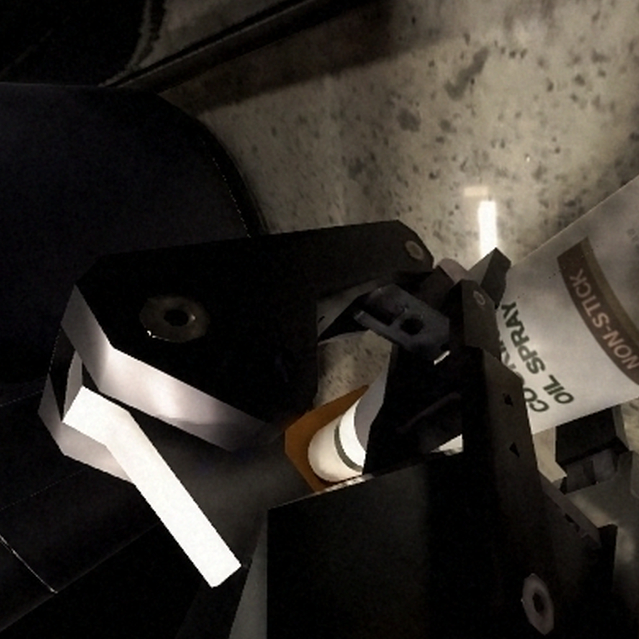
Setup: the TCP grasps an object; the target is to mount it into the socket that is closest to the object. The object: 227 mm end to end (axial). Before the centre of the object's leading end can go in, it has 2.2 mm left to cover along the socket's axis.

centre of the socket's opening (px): (340,454)
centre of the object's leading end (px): (332,453)
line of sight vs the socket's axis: 26°
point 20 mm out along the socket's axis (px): (356,448)
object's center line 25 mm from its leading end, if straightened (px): (352,445)
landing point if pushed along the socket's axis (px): (330,454)
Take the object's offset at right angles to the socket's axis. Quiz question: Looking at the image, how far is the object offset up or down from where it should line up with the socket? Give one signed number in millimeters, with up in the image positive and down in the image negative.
+2.3 mm
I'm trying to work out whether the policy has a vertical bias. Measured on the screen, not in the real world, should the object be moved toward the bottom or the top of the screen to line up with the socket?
Bottom
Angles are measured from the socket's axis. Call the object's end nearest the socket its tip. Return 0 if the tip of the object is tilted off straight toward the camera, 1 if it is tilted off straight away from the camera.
0
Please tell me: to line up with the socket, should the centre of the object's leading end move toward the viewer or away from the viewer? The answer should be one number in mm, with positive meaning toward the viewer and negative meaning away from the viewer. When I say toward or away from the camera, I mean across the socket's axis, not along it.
-5.5
